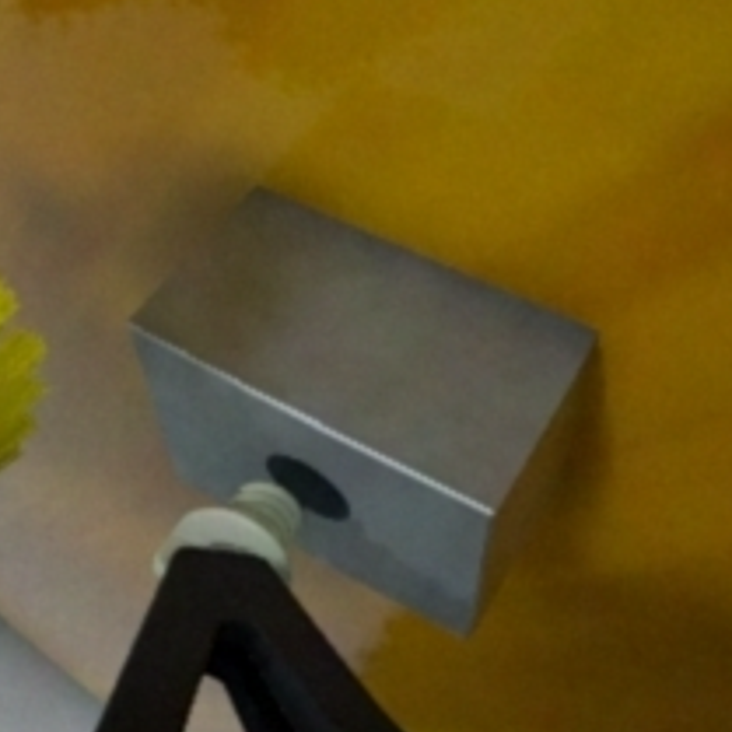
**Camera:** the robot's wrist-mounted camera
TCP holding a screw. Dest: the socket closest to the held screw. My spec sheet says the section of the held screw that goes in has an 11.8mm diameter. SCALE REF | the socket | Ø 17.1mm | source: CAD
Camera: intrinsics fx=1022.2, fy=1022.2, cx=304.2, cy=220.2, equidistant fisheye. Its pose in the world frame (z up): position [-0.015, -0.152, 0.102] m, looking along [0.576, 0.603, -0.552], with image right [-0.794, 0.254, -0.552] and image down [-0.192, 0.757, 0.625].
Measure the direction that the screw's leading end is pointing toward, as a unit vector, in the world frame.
[0.26, 0.34, -0.90]

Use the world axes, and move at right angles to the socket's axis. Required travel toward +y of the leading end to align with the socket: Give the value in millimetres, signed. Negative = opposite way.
1.8

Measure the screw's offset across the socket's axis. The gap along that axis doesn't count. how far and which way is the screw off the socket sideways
3.0 mm left

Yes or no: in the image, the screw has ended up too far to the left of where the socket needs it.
Yes

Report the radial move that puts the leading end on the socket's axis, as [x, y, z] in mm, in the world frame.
[-2.5, 1.8, 0.0]

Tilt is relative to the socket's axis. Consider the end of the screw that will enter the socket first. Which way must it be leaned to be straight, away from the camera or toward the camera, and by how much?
Toward the camera, 26°

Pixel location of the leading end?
[271, 505]

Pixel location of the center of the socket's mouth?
[307, 488]

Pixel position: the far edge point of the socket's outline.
[296, 502]

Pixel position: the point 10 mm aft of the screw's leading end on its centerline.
[245, 541]

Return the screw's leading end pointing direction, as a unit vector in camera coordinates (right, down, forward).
[0.38, -0.35, 0.86]

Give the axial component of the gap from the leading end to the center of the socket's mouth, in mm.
6.5

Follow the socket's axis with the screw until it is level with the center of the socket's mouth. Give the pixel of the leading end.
[293, 477]

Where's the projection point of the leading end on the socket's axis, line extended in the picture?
[285, 516]

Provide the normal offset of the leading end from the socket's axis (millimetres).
3.0
